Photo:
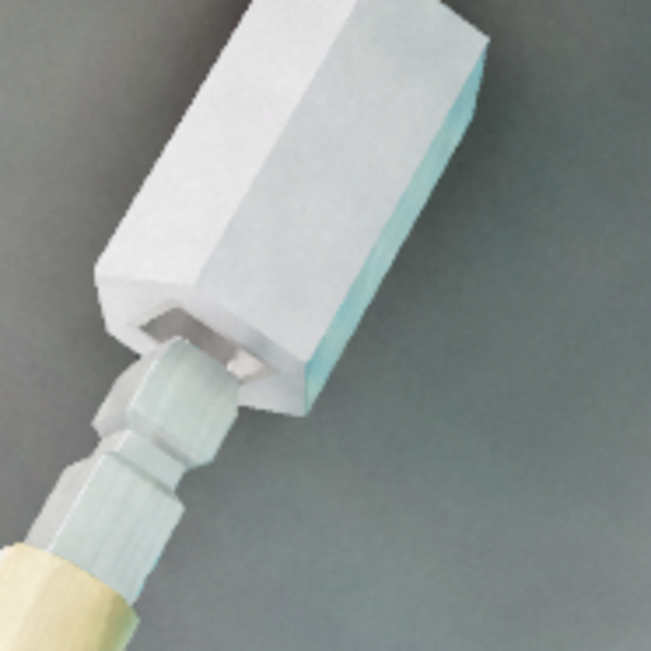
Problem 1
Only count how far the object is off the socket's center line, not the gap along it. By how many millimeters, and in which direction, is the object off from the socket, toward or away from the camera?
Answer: 3.2 mm toward the camera
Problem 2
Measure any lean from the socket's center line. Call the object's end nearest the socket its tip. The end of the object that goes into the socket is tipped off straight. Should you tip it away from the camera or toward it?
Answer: toward
